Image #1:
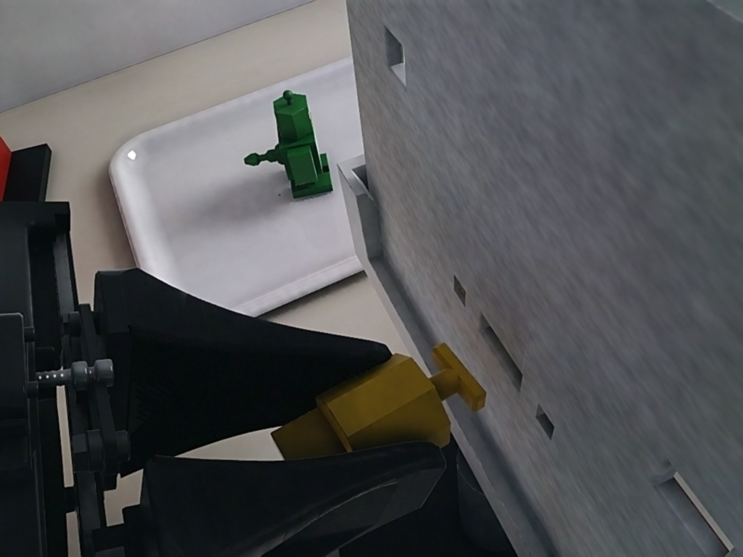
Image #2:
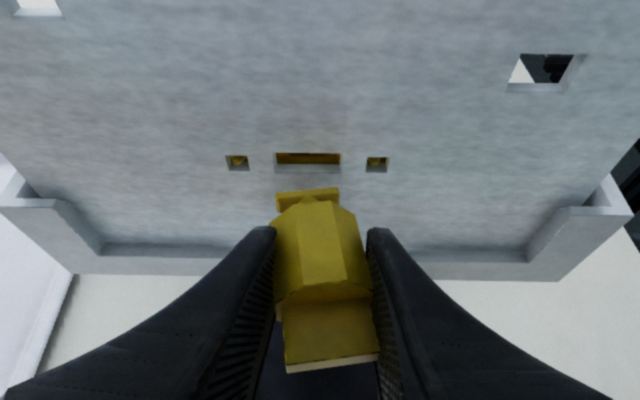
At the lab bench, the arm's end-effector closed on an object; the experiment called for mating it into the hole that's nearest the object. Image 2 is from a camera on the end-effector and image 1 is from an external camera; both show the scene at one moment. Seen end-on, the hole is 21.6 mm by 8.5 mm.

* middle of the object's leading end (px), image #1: [465, 372]
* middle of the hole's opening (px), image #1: [498, 351]
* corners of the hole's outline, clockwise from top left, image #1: [480, 312], [520, 373], [517, 391], [479, 330]
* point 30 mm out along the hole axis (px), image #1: [395, 392]
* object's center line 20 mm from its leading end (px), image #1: [402, 408]
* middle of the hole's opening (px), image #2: [307, 164]
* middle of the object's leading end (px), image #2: [306, 194]
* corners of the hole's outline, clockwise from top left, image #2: [273, 154], [340, 154], [339, 173], [275, 173]
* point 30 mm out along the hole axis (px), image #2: [303, 241]
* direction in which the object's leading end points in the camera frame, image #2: [-0.14, -0.75, 0.64]
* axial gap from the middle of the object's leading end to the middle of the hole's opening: 9.9 mm
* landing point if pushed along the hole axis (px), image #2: [307, 172]
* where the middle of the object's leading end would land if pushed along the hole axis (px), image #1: [498, 359]
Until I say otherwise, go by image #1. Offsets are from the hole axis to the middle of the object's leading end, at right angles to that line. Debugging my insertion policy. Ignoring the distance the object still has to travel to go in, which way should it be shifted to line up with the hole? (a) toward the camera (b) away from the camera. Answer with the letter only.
a
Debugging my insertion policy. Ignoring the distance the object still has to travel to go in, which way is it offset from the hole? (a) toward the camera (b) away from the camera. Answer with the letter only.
b
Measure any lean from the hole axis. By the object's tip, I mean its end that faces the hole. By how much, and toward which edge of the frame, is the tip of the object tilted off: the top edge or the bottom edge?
7.3° toward the top edge
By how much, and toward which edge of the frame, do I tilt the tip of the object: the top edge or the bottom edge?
7.3° toward the bottom edge
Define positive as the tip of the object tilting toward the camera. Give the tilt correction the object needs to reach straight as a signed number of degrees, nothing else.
5.7
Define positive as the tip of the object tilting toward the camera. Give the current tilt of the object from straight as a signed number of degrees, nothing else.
-5.7
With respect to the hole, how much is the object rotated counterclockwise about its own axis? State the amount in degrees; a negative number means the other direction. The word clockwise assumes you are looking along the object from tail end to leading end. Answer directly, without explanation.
-1.2
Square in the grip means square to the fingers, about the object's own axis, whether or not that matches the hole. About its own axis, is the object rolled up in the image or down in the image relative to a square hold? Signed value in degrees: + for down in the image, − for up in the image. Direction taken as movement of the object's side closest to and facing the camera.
1.5
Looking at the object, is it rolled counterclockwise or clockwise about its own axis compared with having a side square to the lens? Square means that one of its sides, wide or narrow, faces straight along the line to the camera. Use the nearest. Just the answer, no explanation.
counterclockwise
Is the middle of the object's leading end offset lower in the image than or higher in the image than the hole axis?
lower
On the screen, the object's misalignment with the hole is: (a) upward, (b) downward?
(b) downward
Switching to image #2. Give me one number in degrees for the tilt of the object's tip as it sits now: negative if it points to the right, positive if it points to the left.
+9.0°
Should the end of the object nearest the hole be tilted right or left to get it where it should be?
right
